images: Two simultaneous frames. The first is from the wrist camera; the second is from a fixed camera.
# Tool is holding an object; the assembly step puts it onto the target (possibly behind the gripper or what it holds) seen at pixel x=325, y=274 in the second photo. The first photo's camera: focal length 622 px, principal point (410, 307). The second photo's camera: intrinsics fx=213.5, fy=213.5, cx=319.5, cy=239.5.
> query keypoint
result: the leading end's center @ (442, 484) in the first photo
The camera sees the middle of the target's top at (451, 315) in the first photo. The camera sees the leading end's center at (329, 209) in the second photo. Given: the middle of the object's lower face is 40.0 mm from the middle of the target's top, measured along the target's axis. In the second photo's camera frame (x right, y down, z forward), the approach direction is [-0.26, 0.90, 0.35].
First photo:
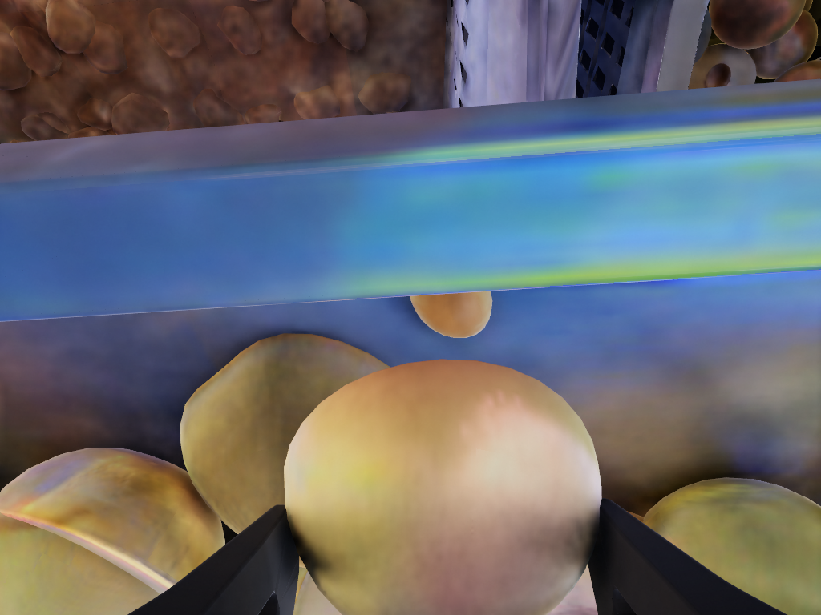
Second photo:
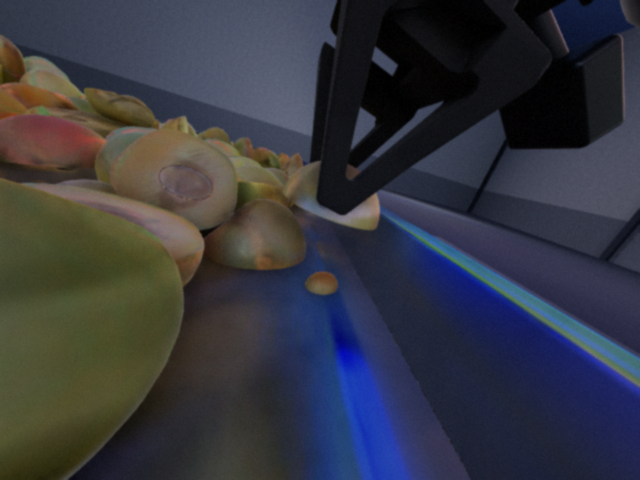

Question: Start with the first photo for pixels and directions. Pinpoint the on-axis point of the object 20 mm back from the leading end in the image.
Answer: (446, 584)

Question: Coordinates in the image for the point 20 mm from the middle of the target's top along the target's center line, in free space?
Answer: (457, 375)

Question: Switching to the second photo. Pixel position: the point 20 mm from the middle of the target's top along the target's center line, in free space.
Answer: (334, 245)

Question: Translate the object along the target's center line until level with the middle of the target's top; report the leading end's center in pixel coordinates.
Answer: (312, 268)

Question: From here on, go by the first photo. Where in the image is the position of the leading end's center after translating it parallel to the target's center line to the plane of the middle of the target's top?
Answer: (434, 345)

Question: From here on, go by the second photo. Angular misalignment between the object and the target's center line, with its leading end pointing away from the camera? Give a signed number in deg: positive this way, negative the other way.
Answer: -1.5

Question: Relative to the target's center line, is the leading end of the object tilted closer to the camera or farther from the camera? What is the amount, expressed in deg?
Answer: Closer, 1.5°

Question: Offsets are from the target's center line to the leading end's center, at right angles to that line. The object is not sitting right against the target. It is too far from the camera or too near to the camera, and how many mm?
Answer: Too far from the camera, by 1.8 mm.

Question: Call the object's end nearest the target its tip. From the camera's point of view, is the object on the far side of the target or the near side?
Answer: The far side

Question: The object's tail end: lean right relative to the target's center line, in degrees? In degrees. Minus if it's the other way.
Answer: +4.5

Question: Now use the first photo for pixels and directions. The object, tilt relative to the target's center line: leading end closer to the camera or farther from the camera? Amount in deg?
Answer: Farther, 4.8°

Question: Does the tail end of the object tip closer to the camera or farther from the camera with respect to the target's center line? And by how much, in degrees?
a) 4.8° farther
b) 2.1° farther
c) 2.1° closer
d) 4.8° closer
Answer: d
